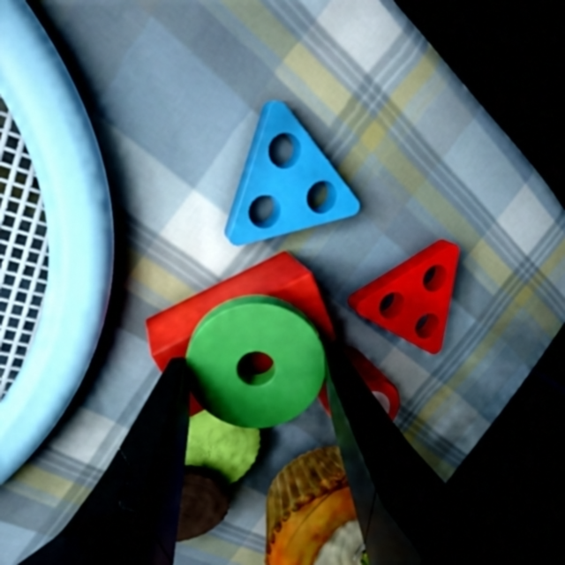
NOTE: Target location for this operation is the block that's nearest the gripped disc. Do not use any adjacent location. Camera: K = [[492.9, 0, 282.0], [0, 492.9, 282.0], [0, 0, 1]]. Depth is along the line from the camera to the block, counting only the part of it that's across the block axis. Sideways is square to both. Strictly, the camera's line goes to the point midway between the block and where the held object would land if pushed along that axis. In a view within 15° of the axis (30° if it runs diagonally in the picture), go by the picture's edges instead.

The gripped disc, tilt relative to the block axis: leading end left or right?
Right

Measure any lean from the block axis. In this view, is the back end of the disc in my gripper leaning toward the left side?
Yes

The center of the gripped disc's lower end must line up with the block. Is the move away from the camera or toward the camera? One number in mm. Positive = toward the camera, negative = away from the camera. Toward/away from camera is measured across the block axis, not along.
0

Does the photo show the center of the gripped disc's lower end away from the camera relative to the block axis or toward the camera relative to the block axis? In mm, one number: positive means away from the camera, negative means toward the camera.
0

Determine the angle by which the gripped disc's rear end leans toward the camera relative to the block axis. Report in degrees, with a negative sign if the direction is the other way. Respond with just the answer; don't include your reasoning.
8

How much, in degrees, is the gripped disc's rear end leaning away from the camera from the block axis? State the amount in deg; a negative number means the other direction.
-8

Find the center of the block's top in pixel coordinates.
(250, 346)

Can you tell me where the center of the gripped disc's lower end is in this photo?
(256, 357)

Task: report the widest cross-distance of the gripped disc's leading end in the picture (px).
135

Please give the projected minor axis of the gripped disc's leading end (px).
120

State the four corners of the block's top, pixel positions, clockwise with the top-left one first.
(148, 354), (312, 271), (339, 340), (189, 420)

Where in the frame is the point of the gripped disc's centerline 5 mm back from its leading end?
(256, 364)

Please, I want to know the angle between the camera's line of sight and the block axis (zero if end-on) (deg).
31

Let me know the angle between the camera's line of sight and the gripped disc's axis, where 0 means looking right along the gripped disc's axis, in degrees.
27

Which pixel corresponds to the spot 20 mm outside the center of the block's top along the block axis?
(266, 376)

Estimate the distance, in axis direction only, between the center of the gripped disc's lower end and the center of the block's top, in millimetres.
7

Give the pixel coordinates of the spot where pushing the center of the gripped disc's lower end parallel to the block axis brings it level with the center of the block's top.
(250, 347)
